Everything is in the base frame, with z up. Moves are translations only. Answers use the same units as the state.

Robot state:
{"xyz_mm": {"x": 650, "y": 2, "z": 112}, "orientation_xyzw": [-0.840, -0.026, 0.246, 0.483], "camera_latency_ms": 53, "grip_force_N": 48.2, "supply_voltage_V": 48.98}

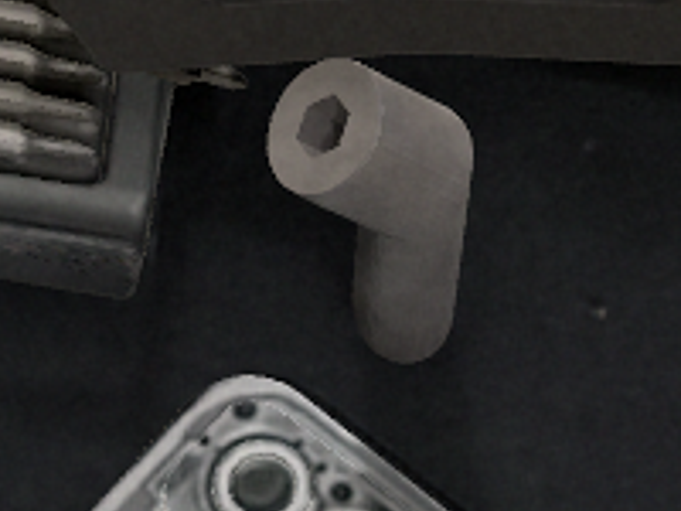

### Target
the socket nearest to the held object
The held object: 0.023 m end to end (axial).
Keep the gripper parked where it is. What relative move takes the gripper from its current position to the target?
{"x": 0, "y": 0, "z": 0}
